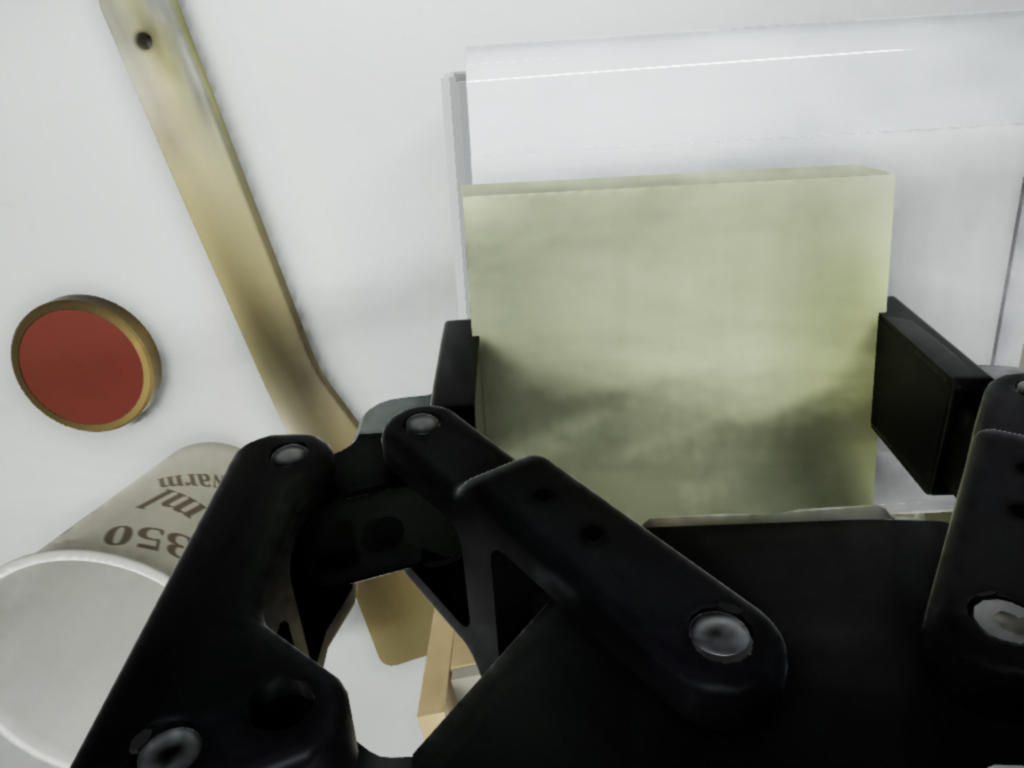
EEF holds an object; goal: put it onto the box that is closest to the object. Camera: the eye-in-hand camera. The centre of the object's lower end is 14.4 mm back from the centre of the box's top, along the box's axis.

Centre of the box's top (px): [739, 311]
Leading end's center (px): [660, 366]
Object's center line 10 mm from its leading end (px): [670, 378]
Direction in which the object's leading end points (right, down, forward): [0.00, -0.27, 0.96]
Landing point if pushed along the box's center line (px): [649, 343]
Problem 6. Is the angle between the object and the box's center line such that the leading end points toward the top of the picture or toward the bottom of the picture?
Down
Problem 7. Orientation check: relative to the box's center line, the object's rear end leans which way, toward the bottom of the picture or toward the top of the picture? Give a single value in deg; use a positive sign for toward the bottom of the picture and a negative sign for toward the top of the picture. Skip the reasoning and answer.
-6
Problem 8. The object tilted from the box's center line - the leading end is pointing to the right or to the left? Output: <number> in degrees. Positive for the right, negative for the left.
-1
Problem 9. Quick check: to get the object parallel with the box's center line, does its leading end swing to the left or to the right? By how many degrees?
1° right
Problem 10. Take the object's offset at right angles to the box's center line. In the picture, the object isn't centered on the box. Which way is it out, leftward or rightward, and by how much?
Leftward, 19 mm
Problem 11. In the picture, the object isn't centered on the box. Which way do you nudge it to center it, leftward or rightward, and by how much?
Rightward, 19 mm
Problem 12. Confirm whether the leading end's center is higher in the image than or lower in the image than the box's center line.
Lower
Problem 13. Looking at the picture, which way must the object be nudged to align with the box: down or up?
Up
